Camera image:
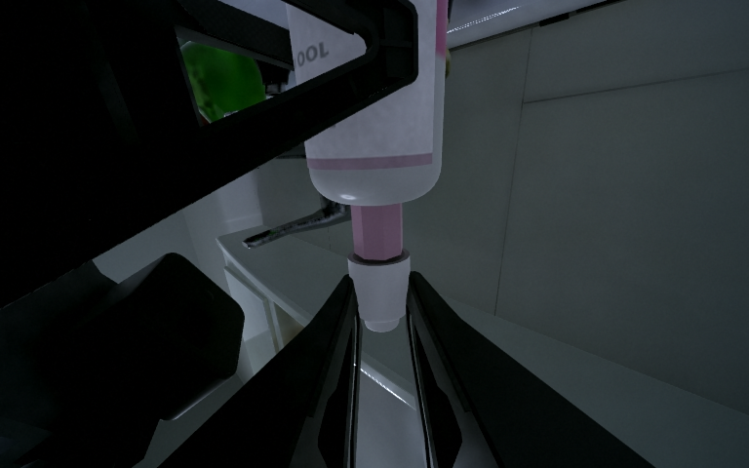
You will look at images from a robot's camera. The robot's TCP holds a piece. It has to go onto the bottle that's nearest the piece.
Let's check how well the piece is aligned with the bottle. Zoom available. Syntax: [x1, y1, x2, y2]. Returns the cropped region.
[310, 240, 430, 360]
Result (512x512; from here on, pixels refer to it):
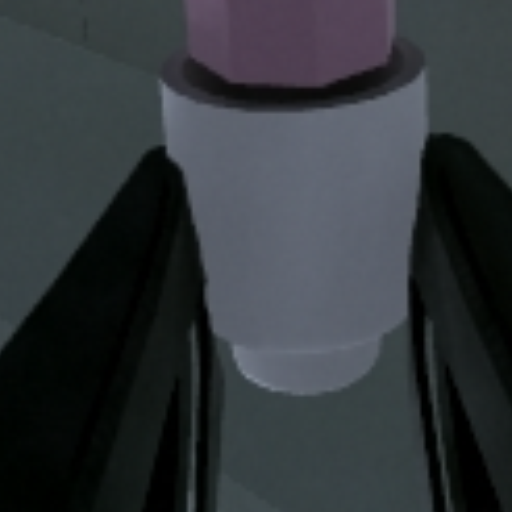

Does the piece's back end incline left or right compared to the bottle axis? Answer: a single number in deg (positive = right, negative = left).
0

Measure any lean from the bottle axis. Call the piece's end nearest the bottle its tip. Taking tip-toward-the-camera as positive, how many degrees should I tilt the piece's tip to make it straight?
5 degrees

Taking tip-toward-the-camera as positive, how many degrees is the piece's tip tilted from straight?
-5 degrees

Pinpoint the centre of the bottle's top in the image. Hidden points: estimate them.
[294, 43]

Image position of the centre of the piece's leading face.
[292, 61]

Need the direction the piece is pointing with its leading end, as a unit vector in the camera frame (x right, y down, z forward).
[-0.05, -0.97, -0.25]

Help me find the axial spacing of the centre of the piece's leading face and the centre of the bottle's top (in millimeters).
1.8 mm

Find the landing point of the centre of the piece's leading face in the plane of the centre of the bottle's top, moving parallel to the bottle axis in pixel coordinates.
[291, 43]

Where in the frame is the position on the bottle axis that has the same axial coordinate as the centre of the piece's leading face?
[295, 61]

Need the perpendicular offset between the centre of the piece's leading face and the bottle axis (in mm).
0.3 mm

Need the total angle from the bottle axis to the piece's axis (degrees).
5 degrees
